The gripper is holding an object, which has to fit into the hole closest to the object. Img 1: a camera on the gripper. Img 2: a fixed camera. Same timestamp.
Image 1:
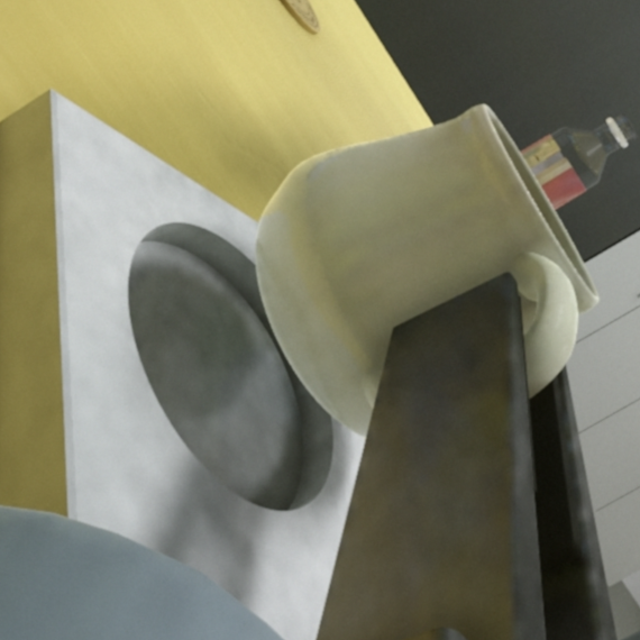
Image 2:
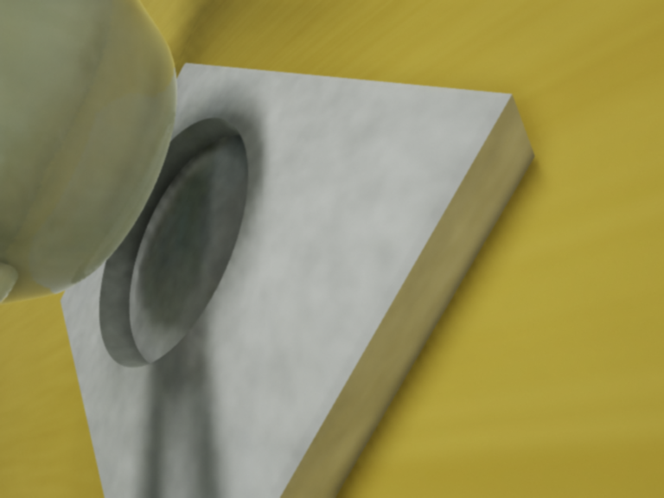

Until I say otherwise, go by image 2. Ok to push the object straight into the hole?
No. Shift the object 12.8 mm toward the bottom of the picture. Then slide it straight in.
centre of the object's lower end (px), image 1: (326, 324)
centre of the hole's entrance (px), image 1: (243, 355)
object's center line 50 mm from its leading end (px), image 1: (476, 237)
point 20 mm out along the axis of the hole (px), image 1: (305, 318)
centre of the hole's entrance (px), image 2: (162, 232)
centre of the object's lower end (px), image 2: (115, 168)
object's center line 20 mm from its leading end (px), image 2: (28, 132)
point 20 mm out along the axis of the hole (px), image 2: (94, 209)
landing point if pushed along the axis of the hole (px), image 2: (178, 196)
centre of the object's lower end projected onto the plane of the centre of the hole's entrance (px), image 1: (269, 358)
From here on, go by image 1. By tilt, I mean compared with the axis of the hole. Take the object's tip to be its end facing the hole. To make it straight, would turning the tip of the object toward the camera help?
Yes
